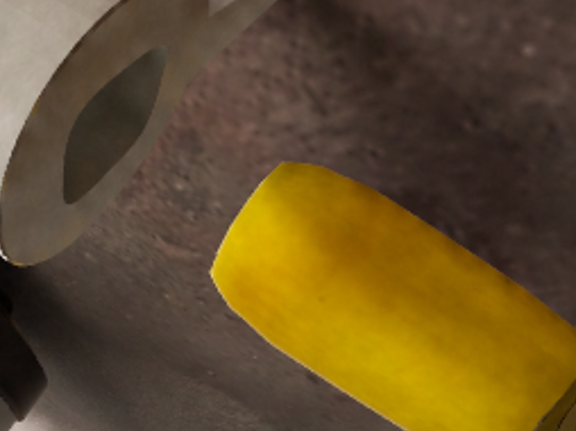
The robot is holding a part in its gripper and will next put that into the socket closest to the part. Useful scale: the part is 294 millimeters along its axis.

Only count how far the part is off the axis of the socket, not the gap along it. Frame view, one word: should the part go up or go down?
up
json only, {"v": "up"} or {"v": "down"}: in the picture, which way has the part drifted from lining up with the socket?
{"v": "down"}
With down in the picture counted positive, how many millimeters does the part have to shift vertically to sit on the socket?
-1.2 mm
